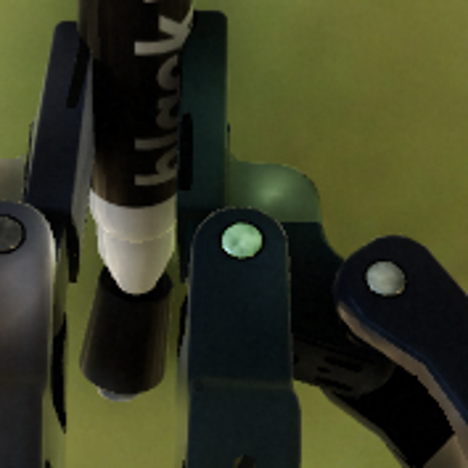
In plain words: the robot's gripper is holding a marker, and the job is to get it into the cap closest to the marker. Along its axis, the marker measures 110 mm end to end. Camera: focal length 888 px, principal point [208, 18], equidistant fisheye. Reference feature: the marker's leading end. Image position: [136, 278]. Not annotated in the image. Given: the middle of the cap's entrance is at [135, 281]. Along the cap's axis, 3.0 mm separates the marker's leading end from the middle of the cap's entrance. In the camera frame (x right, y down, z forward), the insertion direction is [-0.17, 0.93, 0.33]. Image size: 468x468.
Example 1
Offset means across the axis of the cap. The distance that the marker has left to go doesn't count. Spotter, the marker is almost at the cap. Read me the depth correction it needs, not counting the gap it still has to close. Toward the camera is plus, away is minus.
-3 mm
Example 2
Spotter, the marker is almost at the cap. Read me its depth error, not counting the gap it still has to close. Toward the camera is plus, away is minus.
+3 mm
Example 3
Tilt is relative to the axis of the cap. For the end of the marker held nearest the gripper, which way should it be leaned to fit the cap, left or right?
right
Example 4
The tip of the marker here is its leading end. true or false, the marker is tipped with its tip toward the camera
false
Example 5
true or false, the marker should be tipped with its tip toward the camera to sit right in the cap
true
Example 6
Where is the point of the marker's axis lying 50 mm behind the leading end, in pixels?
[135, 75]
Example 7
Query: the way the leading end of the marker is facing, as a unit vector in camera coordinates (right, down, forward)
[-0.05, 0.84, 0.54]
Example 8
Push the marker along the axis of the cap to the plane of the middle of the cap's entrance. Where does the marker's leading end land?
[134, 290]
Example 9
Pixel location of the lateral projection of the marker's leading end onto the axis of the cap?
[137, 269]
